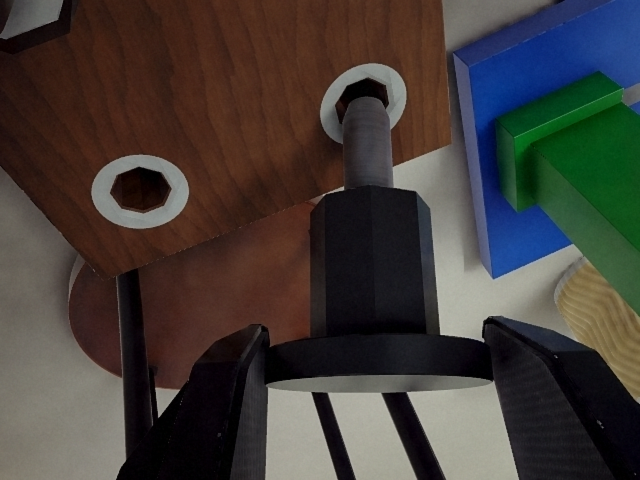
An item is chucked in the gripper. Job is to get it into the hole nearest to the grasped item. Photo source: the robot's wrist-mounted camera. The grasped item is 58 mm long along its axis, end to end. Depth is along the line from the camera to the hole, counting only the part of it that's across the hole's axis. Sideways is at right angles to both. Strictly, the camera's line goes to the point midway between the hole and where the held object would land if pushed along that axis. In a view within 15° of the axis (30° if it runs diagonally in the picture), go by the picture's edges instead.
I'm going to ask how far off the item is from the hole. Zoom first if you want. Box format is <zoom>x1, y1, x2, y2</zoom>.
<zoom>230, 10, 490, 270</zoom>
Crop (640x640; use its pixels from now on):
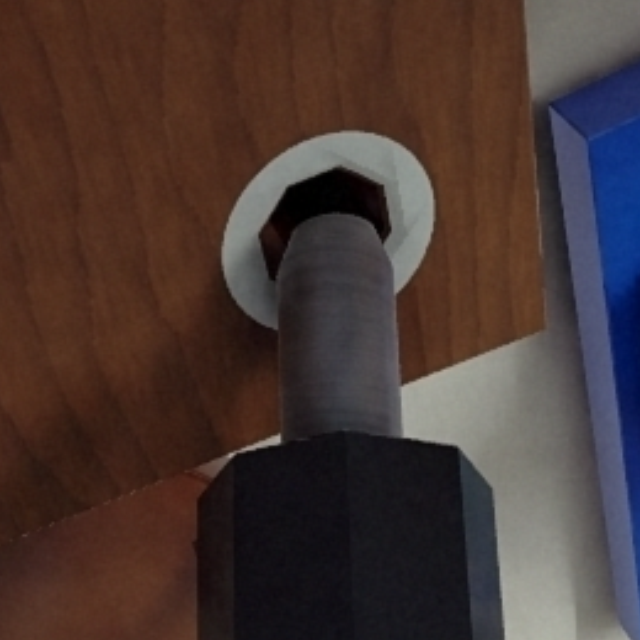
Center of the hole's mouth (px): (329, 238)
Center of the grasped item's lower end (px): (333, 235)
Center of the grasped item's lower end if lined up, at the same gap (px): (338, 252)
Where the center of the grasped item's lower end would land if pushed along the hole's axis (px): (324, 221)

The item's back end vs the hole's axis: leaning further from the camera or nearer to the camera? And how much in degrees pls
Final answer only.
15 degrees further

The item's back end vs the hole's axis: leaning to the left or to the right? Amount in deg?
27 degrees left

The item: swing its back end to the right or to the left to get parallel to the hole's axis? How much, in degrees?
27 degrees right

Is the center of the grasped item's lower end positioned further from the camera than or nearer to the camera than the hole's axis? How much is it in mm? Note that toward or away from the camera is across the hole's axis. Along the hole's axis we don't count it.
1.8 mm nearer

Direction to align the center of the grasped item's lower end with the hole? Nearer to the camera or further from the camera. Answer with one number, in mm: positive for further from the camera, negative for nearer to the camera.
1.8
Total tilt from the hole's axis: 31 degrees
